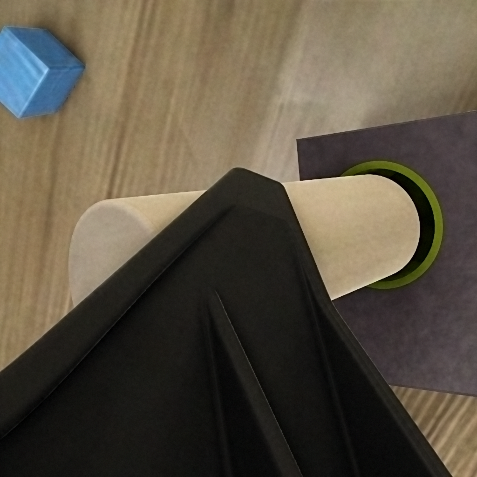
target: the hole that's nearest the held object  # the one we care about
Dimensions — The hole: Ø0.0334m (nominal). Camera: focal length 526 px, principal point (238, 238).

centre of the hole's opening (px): (377, 225)
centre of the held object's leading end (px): (371, 226)
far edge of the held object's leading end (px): (328, 237)
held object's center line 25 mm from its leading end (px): (324, 238)
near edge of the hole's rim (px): (433, 210)
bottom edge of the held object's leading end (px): (385, 276)
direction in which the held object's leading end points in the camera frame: [0.66, -0.14, 0.74]
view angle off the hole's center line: 22°
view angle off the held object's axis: 28°
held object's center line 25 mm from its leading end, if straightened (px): (333, 236)
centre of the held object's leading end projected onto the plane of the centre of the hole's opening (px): (376, 224)
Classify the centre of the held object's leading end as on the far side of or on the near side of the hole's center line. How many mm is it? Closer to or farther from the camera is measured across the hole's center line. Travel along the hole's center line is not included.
0 mm
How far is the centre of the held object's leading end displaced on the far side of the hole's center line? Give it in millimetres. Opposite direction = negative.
0
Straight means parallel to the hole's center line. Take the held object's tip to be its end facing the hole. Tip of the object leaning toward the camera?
Yes
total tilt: 6°
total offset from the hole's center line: 0 mm
